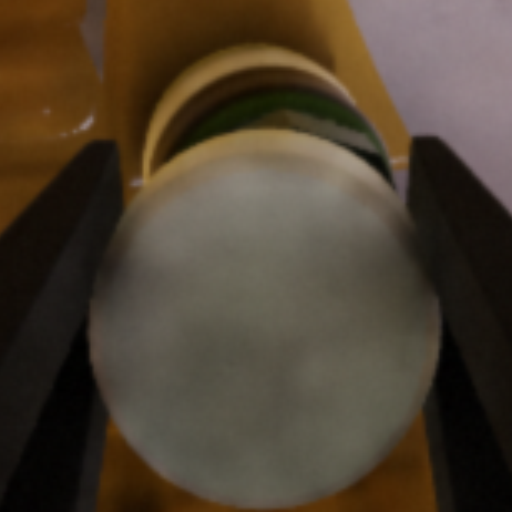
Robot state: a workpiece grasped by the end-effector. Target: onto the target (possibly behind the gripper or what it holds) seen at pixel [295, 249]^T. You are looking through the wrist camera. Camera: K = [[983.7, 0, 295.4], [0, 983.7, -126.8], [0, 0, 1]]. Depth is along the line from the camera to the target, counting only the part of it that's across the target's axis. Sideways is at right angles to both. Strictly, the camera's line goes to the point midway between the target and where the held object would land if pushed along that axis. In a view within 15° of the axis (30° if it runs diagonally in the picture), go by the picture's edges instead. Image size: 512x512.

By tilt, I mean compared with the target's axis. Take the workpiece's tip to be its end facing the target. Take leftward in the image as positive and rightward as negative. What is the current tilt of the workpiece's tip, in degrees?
-8°
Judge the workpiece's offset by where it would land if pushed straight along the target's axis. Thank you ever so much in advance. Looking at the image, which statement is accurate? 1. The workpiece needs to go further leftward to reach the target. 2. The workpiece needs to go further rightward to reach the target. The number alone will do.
2
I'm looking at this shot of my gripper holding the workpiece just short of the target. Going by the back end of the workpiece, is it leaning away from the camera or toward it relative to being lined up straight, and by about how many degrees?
Toward the camera, 10°
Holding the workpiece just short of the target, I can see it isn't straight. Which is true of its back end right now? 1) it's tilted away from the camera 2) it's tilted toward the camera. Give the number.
2
